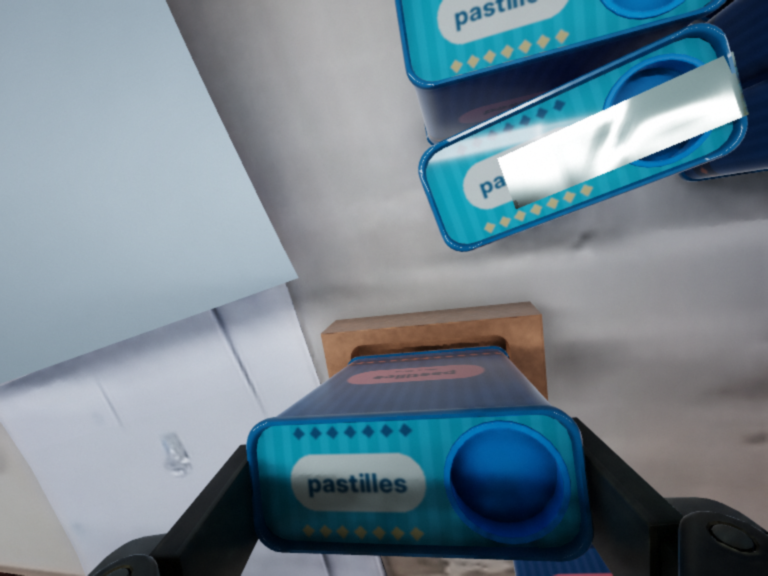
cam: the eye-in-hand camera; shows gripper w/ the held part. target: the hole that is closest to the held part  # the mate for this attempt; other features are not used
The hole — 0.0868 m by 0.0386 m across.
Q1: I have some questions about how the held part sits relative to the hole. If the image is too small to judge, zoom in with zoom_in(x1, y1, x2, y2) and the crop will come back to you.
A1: zoom_in(220, 210, 570, 560)
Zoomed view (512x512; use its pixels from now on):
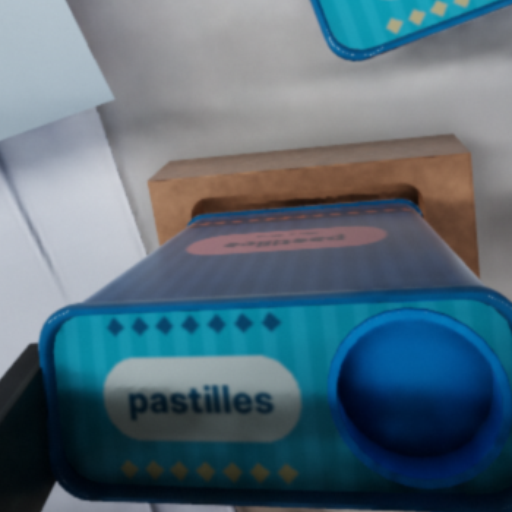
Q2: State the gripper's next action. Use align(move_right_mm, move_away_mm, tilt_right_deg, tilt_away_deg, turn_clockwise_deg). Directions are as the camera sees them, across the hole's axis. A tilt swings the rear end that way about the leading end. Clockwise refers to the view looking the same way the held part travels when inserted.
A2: align(0.2, 0.9, 1, 12, 0)
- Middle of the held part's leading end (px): (302, 254)
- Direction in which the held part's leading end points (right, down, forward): [0.19, 0.02, 0.98]
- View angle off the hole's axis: 26 degrees
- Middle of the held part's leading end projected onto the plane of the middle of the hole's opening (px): (305, 237)
